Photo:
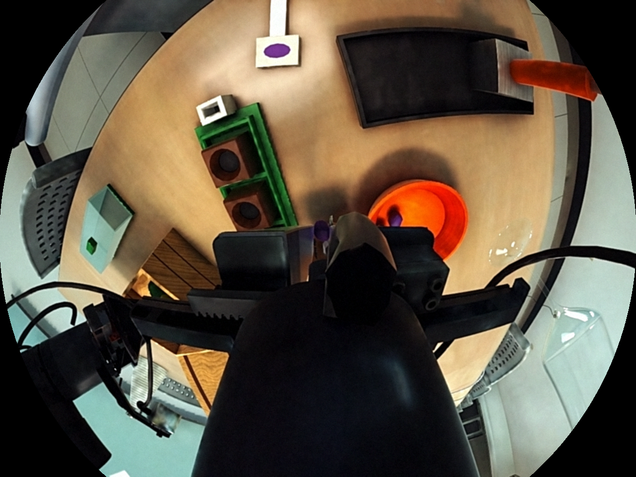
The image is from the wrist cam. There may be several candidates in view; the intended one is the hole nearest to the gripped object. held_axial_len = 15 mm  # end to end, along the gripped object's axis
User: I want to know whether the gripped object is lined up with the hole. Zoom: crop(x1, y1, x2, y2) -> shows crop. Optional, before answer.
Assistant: crop(280, 190, 380, 290)
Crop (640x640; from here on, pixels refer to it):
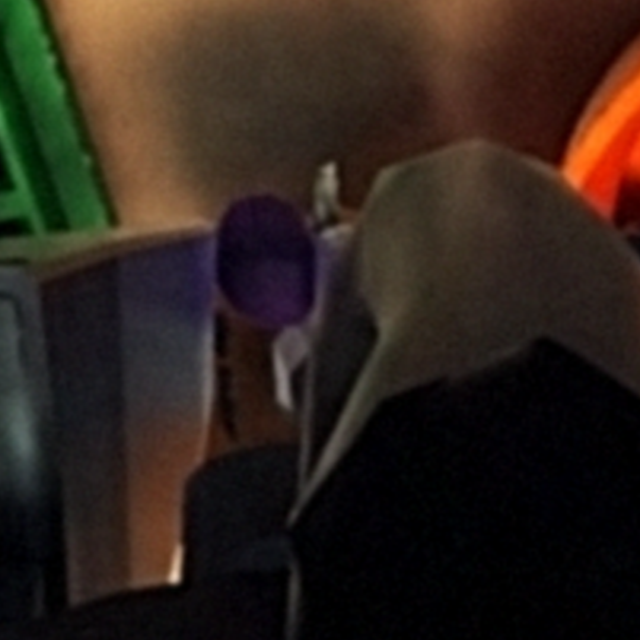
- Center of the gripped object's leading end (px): [287, 310]
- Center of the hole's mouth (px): [342, 360]
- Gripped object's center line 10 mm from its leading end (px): [262, 246]
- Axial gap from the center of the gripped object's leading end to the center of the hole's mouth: 9.4 mm
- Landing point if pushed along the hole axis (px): [303, 349]

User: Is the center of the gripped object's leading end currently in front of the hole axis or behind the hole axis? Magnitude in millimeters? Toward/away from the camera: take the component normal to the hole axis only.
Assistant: 3.3 mm behind

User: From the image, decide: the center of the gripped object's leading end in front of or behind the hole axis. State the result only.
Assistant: Behind

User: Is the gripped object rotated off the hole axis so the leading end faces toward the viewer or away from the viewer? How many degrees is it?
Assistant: 15.9° toward

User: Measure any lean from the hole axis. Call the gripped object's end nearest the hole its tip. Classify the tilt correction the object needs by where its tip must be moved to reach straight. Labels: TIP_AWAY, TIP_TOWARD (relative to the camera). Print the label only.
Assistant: TIP_AWAY
